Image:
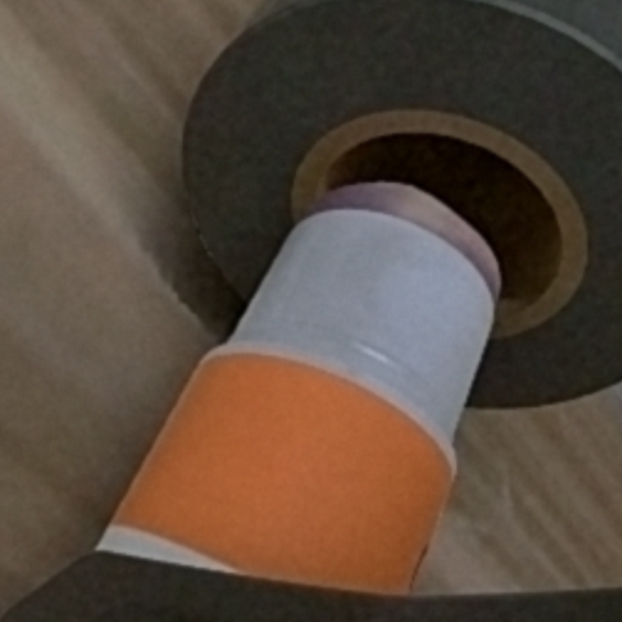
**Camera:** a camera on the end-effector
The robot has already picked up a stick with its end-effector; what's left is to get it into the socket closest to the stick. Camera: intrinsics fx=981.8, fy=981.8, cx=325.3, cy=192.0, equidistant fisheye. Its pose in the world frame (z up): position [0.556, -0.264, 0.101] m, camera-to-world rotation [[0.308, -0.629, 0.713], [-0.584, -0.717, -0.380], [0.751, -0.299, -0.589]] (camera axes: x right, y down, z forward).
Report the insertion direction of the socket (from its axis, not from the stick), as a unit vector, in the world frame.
[1.00, 0.00, 0.00]
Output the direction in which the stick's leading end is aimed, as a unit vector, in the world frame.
[0.99, 0.05, 0.13]
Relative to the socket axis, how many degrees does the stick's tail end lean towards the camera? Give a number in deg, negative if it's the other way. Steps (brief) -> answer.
If it were straight, the stick would be seen about 46° from end-on
It's seen about 53° from end-on
Its tail end leans 53 - 46 = 7° further from the camera, so its leading end points nearer to the camera
Answer: -7
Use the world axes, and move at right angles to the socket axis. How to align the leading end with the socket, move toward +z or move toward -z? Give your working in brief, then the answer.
Move to the right ≈ 2.8 mm, along [0.00, -0.75, 0.67]
Move further from the camera ≈ -2.5 mm, along [0.00, -0.67, -0.75]
z: 2.8 × 0.67 + -2.5 × -0.75 = 3.8 mm
Answer: +z
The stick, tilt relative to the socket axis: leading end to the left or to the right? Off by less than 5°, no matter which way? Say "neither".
neither
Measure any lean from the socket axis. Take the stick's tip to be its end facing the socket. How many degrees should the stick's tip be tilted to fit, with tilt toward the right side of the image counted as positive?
-3°
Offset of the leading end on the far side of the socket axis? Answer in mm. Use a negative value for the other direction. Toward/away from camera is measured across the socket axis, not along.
2.5
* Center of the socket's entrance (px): [435, 236]
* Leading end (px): [404, 248]
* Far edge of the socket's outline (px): [406, 314]
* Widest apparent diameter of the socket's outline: 254 px
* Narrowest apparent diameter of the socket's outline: 183 px
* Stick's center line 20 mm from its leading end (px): [339, 392]
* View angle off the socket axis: 44°
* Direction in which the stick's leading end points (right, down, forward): [0.37, -0.70, 0.61]
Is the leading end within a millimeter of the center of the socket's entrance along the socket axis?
Yes
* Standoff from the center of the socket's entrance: 1.0 mm
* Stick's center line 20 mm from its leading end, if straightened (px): [352, 383]
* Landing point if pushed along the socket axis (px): [406, 242]
